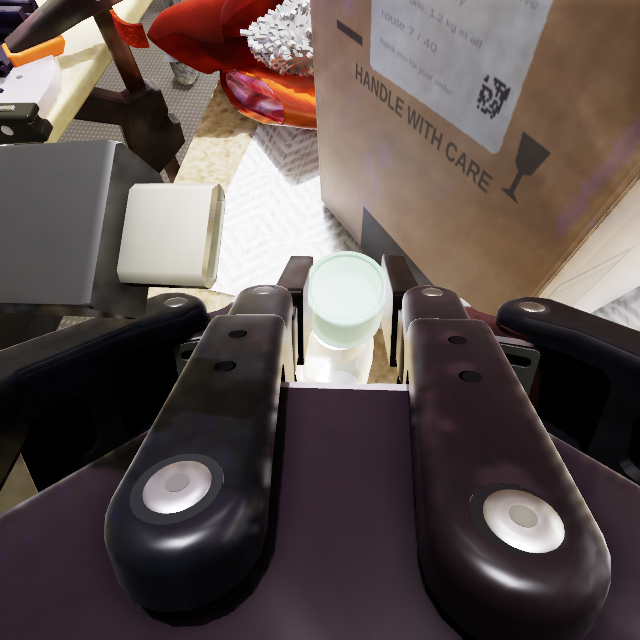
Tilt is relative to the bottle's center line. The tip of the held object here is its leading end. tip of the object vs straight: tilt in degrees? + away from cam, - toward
+4°

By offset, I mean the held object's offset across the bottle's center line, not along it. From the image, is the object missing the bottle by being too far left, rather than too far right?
No

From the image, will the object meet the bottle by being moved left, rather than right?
Yes

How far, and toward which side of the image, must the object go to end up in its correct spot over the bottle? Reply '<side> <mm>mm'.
left 2.0mm
